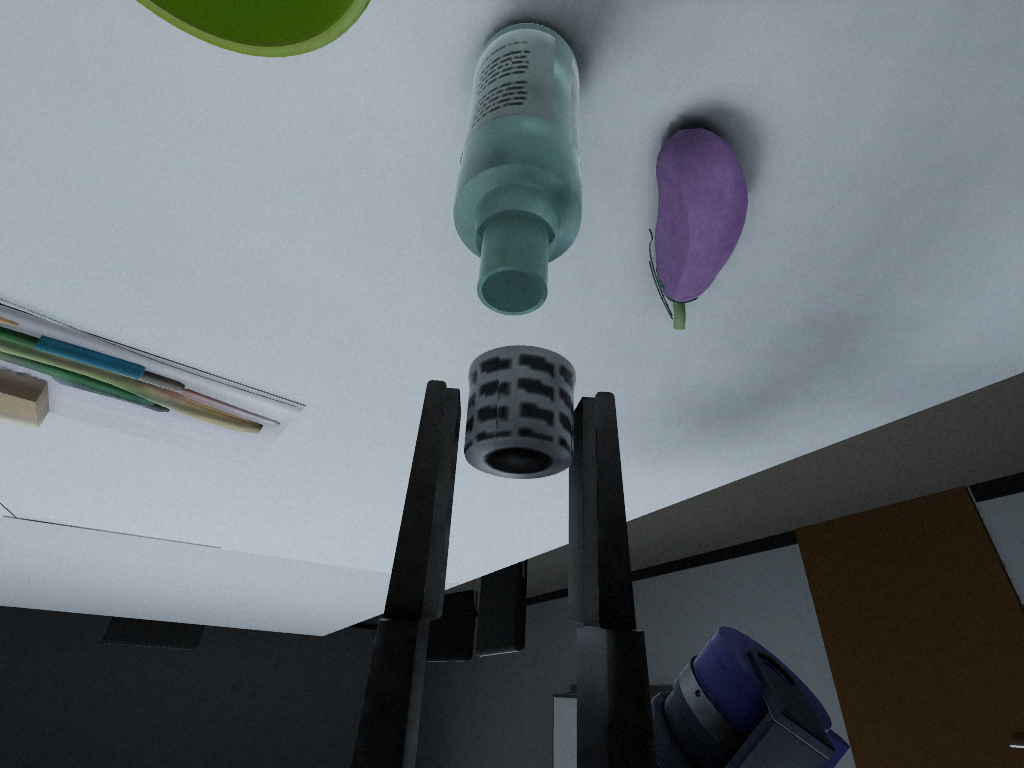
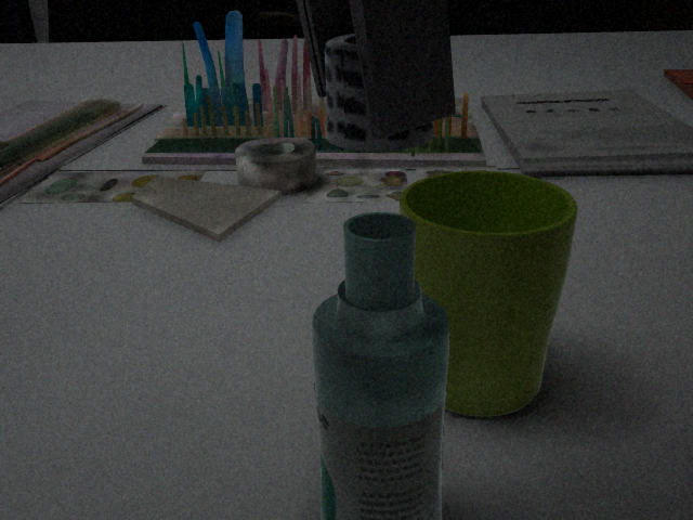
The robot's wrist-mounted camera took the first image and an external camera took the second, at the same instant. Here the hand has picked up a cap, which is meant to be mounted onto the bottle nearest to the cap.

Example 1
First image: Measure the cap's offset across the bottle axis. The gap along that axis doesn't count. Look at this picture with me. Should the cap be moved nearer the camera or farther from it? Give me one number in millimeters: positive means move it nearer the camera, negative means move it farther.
+2 mm
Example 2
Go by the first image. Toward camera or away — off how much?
2 mm away from the camera.
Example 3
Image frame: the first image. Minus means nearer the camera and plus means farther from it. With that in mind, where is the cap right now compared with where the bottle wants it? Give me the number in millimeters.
+2 mm
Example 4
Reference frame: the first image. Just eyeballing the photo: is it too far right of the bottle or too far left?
It's too far right.
